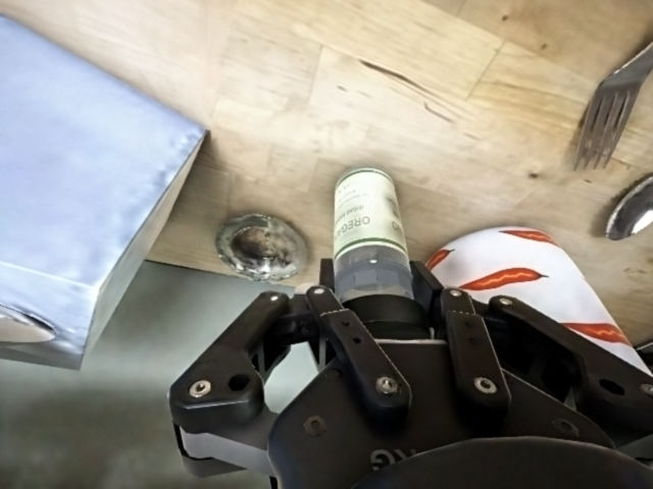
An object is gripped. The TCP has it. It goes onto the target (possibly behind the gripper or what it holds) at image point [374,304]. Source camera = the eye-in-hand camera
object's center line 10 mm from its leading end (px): x=378, y=337
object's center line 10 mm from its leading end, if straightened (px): x=378, y=337
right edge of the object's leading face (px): x=426, y=315
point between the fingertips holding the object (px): x=368, y=272
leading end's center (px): x=376, y=319
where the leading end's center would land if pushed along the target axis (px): x=374, y=301
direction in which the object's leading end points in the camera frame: [0.00, -0.75, 0.66]
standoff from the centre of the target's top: 10.6 mm
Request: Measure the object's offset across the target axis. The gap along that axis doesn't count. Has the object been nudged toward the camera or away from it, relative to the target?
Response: Toward it
